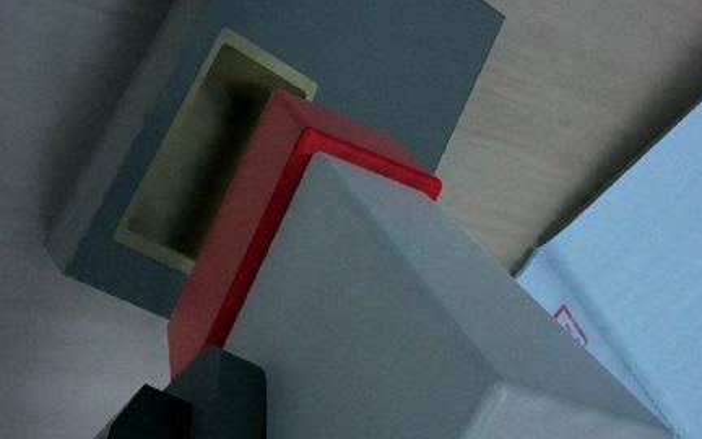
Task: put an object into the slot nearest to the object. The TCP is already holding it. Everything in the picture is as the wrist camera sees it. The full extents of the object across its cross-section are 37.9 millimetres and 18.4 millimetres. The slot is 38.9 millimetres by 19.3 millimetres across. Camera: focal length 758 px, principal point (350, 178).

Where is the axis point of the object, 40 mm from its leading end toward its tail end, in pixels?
(352, 397)
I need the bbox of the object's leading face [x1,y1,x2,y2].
[164, 85, 390, 360]
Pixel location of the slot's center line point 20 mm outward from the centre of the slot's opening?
(255, 158)
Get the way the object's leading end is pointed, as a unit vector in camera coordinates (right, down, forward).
[-0.26, -0.32, 0.91]
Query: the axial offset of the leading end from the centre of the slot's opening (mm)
38.4 mm
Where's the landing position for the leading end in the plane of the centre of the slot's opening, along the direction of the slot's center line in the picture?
(206, 212)
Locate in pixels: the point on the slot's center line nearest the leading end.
(296, 158)
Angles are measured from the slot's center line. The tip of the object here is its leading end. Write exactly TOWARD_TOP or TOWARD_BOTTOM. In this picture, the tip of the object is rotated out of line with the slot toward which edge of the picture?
TOWARD_TOP
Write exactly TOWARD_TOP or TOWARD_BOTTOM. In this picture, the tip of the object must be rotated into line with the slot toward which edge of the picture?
TOWARD_BOTTOM
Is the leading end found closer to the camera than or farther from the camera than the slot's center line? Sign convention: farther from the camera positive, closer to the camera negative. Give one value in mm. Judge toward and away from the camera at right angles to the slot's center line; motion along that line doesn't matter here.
-1.3
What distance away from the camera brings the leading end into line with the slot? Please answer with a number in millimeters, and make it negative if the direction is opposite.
+1.3
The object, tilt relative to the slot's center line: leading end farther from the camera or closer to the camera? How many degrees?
farther, 7°
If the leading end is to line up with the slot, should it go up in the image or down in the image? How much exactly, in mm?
up, 10.6 mm
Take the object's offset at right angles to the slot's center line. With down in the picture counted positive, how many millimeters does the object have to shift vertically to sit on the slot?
-10.6 mm
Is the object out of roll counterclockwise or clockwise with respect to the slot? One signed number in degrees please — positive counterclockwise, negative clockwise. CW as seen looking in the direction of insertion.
+8
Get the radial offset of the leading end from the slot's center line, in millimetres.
10.7 mm
